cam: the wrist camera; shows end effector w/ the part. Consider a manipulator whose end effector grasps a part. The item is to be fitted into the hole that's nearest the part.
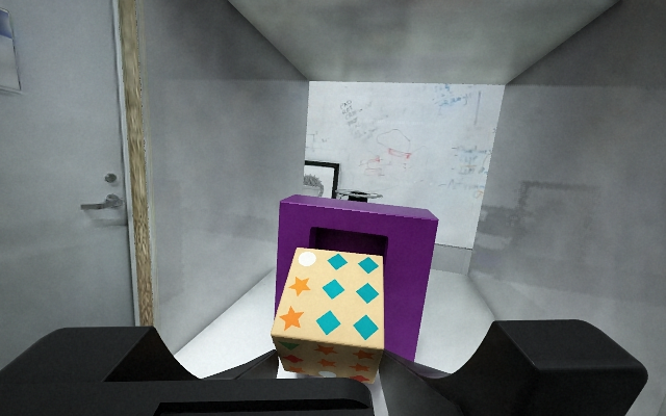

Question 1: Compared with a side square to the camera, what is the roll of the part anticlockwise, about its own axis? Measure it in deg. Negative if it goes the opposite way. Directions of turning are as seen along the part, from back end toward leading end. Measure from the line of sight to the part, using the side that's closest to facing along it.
4

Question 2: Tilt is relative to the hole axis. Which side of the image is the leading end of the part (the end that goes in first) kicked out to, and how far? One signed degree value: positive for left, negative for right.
8°

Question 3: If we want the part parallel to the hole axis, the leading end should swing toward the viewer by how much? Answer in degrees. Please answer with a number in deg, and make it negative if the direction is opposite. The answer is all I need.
-29

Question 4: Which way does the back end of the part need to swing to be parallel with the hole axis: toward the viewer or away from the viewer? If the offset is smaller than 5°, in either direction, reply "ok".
Toward

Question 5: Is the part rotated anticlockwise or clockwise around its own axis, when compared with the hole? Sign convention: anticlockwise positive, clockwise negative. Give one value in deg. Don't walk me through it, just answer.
1

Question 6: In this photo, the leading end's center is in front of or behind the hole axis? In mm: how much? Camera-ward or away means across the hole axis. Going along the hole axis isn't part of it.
0.3 mm in front

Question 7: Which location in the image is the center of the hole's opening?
(345, 268)

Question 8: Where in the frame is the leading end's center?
(338, 275)

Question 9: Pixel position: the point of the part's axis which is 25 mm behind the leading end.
(334, 307)

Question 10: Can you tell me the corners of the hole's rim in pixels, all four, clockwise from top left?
(310, 225), (389, 236), (379, 309), (304, 297)

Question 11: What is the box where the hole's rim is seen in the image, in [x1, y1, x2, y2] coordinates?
[304, 225, 389, 309]

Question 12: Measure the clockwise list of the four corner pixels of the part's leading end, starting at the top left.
(296, 245), (382, 254), (373, 299), (303, 291)

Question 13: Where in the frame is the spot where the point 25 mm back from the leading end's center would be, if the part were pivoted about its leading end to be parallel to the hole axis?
(333, 292)

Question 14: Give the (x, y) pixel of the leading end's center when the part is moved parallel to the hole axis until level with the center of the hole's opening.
(341, 266)
